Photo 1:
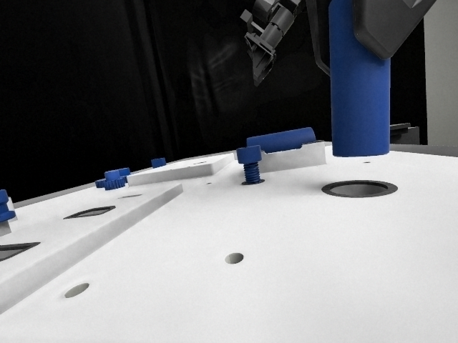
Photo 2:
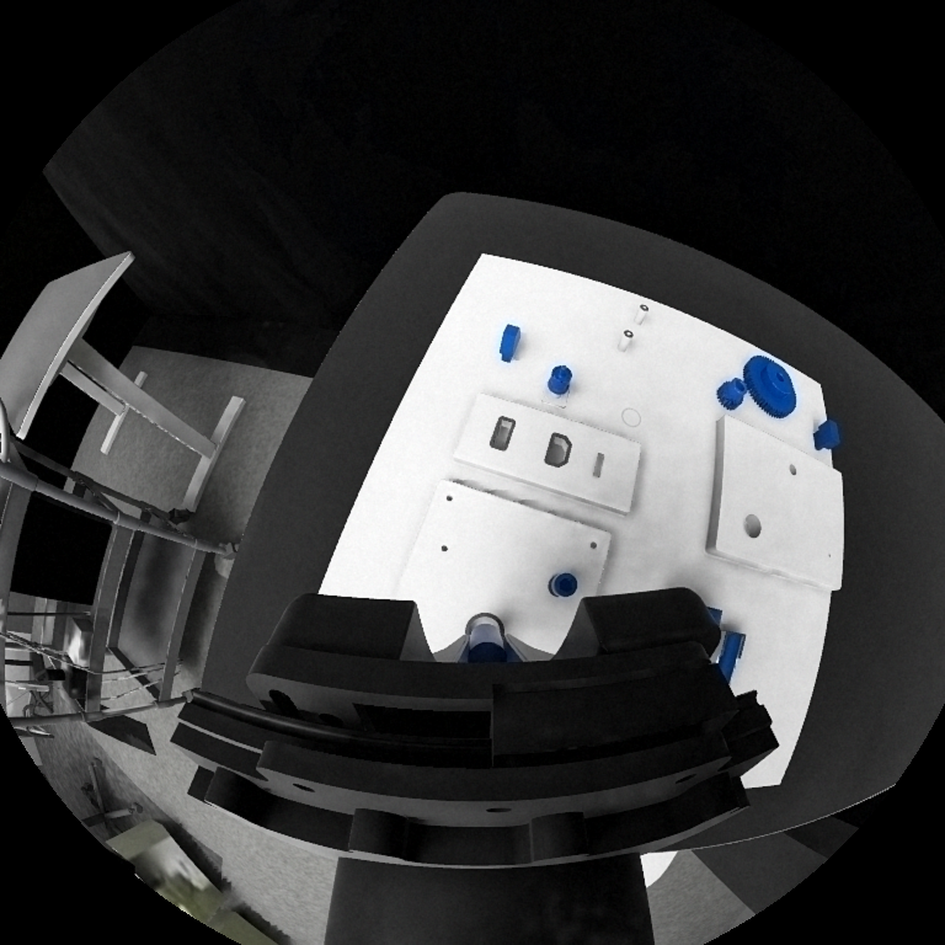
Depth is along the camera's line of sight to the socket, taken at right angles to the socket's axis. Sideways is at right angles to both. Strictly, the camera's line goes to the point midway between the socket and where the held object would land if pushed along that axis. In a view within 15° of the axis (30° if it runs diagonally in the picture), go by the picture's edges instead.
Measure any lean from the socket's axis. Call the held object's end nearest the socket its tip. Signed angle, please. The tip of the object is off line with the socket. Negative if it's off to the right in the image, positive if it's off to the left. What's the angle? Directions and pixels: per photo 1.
3°
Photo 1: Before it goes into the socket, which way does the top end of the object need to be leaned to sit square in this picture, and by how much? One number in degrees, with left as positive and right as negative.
3°
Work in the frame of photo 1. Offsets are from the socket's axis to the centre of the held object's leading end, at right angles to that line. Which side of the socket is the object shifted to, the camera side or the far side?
The far side, 2 mm.
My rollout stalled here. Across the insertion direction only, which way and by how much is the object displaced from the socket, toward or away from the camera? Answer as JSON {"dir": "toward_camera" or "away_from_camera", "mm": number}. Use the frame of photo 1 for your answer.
{"dir": "away_from_camera", "mm": 2}
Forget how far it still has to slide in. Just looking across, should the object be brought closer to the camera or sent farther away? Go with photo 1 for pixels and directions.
closer
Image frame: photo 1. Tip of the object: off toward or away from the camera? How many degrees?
Toward, 3°
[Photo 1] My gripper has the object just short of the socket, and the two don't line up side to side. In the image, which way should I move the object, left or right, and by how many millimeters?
Left, 2 mm
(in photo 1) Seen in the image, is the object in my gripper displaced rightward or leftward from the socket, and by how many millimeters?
Rightward, 2 mm
